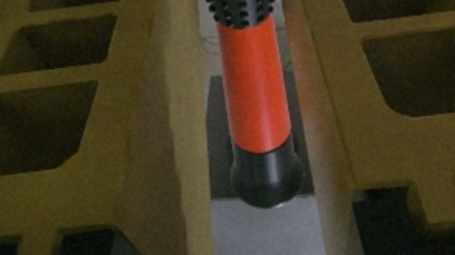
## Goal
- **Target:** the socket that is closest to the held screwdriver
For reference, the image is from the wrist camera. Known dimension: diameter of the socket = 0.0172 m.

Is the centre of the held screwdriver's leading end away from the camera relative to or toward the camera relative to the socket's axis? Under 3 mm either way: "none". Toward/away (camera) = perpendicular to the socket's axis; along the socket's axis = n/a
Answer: toward

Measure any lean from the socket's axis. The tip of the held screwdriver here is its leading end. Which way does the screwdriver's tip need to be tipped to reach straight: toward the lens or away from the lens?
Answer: Toward the lens, by 3°.

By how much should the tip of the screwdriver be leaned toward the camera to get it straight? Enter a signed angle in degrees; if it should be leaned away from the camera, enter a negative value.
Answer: 3°
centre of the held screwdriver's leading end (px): (267, 179)
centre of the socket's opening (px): (261, 147)
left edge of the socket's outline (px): (224, 153)
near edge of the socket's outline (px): (266, 177)
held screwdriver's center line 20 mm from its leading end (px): (258, 118)
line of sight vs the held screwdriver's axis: 35 degrees
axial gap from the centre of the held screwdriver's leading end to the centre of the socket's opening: 0.5 mm
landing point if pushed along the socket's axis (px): (267, 181)
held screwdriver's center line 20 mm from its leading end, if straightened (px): (257, 114)
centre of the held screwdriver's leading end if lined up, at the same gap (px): (261, 145)
